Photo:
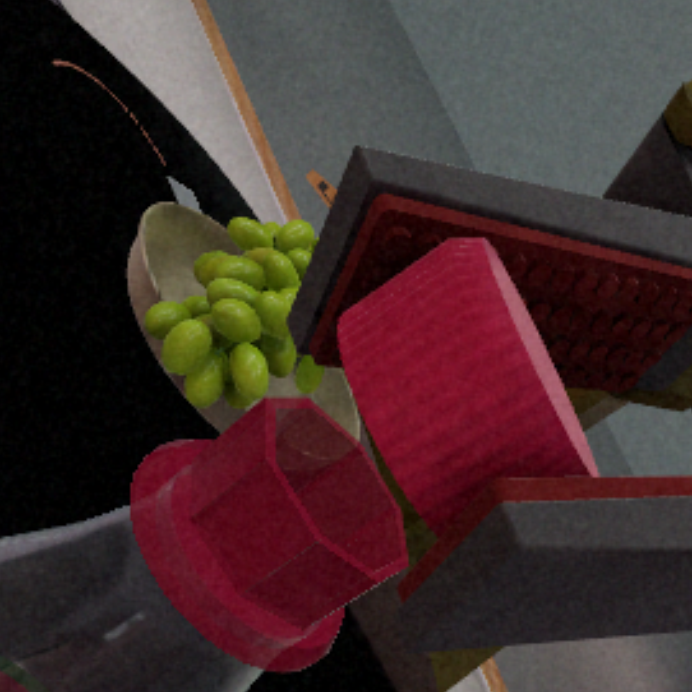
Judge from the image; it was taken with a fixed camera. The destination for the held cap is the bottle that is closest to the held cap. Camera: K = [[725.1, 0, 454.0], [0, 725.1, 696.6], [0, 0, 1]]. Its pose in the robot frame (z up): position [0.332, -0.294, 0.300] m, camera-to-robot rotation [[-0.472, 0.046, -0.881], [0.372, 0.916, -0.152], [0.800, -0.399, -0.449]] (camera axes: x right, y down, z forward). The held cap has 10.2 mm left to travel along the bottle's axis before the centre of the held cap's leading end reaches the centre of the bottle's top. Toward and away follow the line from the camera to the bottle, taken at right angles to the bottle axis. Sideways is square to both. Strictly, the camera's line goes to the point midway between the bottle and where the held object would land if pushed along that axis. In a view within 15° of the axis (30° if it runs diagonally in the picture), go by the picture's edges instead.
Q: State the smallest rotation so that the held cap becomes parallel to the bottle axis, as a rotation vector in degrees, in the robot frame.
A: [1, 6, 0]
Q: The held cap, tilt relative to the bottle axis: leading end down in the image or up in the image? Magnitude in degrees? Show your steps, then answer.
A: Leading end at [419, 443]
10 mm back along its center line: [496, 397]
If it were straight, that would be at [491, 391]
The difference has a component of 7.3 px down in the image
At about 9.68 px/mm, that's 7.3 / 9.68 = 0.8 mm
Its tail end leans asin(0.8 / 10) = 5° that way, so its leading end points up in the image
Final answer: up, 5 degrees
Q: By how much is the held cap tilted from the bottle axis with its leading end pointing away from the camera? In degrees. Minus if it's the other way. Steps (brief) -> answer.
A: If it were straight, the held cap would be seen about 71° from end-on
It's seen about 76° from end-on
Its tail end leans 76 - 71 = 5° away from the camera, so its leading end points towards the camera
Final answer: -5
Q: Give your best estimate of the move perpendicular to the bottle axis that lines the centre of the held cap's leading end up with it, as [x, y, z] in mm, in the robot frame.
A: [2.4, 0.2, 0.0]
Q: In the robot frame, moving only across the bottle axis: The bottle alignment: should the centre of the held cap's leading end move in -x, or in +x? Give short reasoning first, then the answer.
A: Move down in the image ≈ -1.0 mm, along [-0.49, 0.87, 0.00]
Move away from the camera ≈ -2.2 mm, along [-0.87, -0.49, 0.00]
x: -1.0 × -0.49 + -2.2 × -0.87 = 2.4 mm
Final answer: +x
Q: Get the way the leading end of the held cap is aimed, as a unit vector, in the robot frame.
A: [0.11, -0.02, -0.99]
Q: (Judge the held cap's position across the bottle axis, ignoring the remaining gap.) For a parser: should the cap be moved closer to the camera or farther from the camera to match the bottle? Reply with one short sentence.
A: It should be moved closer to the camera.
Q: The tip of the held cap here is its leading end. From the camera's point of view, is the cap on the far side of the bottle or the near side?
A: The far side
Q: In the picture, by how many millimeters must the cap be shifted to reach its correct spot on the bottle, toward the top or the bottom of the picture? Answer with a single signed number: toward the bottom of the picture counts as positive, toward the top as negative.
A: -1.0 mm
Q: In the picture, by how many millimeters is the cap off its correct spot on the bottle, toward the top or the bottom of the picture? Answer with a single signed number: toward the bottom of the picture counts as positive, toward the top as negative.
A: +1.0 mm
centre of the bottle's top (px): [342, 487]
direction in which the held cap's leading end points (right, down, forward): [-0.86, 0.38, 0.35]
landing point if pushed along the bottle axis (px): [353, 490]
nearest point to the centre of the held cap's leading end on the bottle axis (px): [409, 438]
